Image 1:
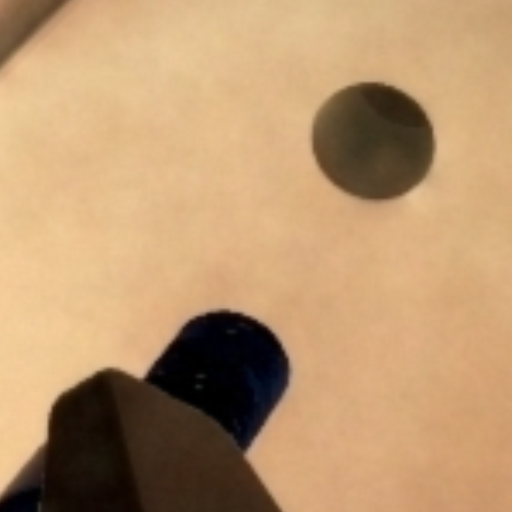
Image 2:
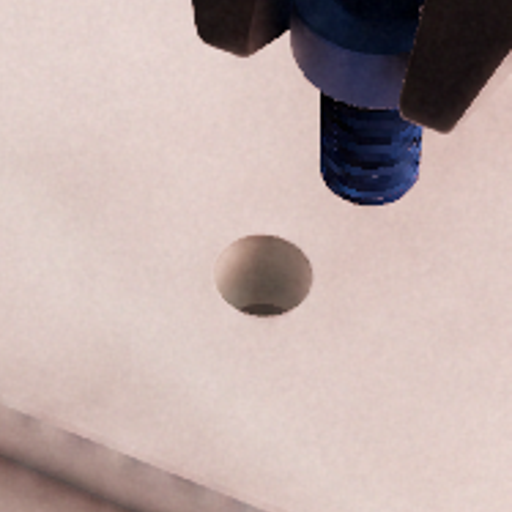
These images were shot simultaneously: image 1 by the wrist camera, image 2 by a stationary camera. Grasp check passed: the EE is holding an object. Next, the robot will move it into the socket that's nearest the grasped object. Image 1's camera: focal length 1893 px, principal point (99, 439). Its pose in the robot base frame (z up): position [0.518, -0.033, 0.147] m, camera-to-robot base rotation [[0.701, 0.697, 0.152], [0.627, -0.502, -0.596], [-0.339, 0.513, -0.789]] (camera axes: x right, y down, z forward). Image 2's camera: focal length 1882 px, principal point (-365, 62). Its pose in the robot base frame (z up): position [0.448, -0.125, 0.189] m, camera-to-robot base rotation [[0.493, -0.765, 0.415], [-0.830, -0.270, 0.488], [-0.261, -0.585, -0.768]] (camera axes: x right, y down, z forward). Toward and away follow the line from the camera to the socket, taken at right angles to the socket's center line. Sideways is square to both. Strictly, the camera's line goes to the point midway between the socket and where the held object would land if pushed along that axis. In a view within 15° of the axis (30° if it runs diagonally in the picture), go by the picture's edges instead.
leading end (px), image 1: (232, 362)
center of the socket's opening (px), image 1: (372, 142)
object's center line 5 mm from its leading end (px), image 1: (207, 396)
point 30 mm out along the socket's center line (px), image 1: (260, 334)
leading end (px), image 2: (369, 168)
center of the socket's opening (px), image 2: (262, 274)
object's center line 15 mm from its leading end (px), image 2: (375, 76)
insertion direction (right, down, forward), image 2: [0.26, 0.58, 0.77]
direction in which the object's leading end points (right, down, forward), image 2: [0.27, 0.54, 0.79]
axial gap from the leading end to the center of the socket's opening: 2.07 cm
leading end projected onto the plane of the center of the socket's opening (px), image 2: (361, 285)
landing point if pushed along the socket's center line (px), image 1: (309, 231)
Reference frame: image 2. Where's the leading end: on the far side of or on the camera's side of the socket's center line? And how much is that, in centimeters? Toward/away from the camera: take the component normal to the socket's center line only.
0.06 cm to the camera's side
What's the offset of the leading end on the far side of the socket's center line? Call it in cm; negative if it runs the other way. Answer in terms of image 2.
-0.06
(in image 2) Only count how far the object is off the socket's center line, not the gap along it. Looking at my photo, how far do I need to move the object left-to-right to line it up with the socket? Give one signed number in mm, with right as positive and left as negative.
-9.0 mm
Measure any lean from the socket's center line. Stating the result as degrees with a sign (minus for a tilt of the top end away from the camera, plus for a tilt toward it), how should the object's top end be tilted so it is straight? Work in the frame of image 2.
-3°
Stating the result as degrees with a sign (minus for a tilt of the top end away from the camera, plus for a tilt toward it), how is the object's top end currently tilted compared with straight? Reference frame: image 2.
+3°
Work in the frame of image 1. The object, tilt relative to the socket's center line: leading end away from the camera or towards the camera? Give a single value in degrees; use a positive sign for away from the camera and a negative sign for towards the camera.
0
